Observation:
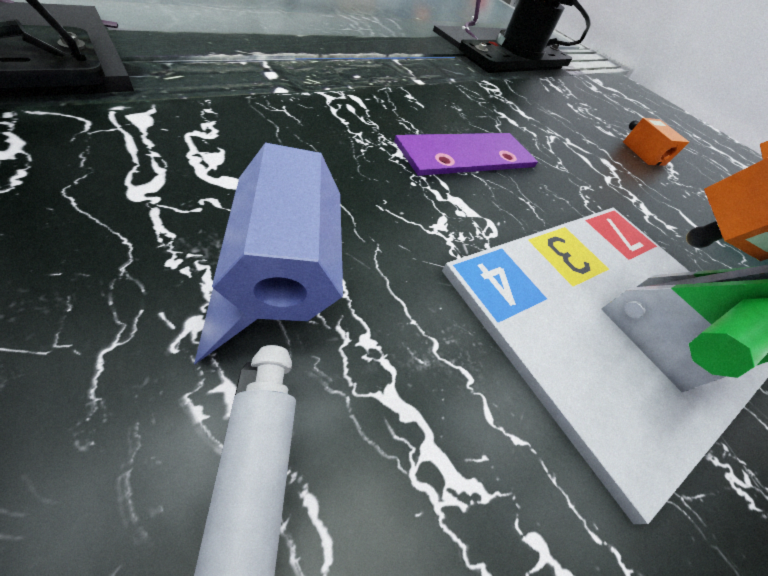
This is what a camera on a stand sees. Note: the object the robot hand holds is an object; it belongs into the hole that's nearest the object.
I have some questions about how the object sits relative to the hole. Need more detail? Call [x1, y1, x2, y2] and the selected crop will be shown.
[90, 206, 460, 576]
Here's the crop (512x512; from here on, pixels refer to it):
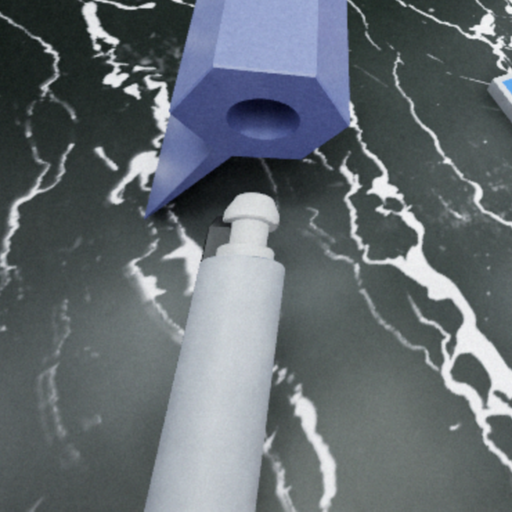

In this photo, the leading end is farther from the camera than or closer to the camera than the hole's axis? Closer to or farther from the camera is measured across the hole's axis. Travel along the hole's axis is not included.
Farther

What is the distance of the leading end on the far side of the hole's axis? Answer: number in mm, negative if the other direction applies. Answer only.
2

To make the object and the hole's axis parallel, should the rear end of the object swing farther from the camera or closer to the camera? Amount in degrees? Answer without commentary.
Closer, 3 degrees
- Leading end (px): [255, 199]
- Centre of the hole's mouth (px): [263, 120]
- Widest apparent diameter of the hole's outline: 74 px
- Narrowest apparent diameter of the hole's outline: 40 px
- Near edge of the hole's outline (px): [266, 98]
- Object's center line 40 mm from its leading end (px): [215, 426]
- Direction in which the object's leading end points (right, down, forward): [-0.02, -0.83, 0.55]
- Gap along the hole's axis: 19 mm
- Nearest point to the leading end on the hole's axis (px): [256, 195]
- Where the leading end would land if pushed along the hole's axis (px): [262, 124]
